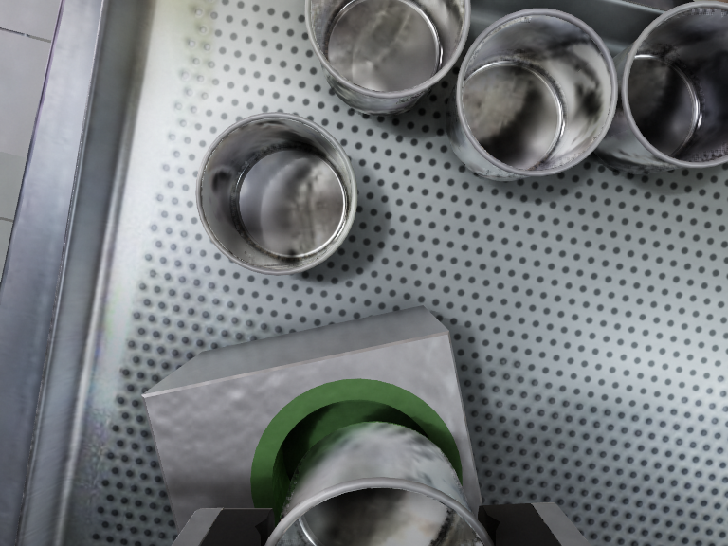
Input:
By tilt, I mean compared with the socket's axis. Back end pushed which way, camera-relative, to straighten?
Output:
Toward the camera.

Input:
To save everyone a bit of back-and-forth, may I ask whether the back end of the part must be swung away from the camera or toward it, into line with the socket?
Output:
Toward

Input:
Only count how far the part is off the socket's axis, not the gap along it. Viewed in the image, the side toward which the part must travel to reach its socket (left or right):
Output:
Left

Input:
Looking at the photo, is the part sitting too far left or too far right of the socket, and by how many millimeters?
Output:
Too far right, 4.0 mm

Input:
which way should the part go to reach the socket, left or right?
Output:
left
